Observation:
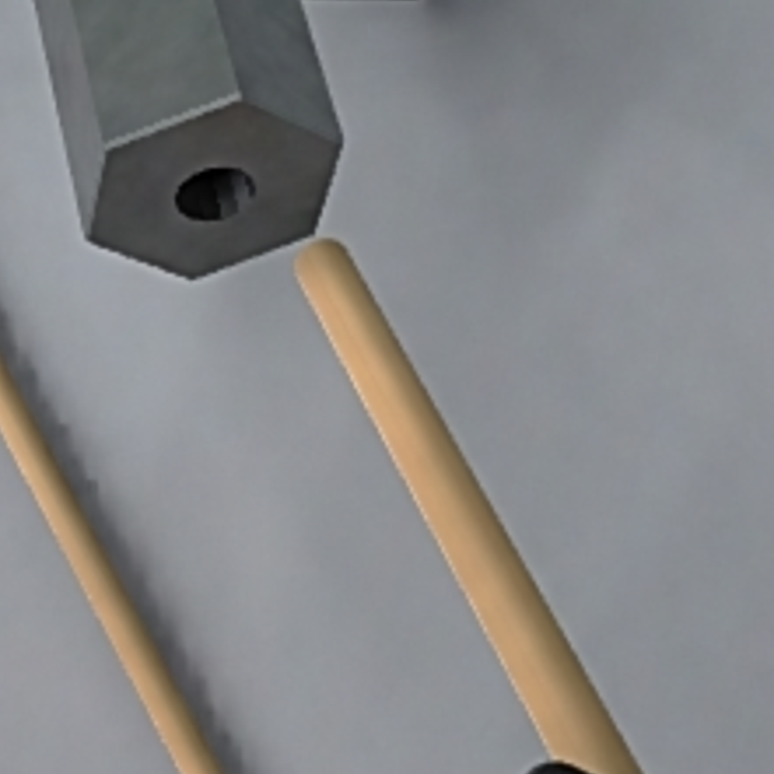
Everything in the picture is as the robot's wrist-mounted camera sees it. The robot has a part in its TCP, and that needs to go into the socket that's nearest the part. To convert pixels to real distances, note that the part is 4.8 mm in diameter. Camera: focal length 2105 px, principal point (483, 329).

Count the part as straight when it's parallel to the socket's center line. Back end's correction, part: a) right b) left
b
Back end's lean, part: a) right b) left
a
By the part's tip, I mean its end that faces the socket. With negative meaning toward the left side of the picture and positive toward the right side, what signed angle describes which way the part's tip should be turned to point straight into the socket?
+8°
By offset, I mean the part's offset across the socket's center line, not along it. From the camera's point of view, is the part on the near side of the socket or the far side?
The far side.
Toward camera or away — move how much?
6 mm toward the camera.
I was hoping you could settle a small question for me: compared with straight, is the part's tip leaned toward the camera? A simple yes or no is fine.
No
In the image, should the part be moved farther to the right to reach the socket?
No
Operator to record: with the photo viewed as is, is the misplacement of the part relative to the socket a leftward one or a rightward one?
Rightward
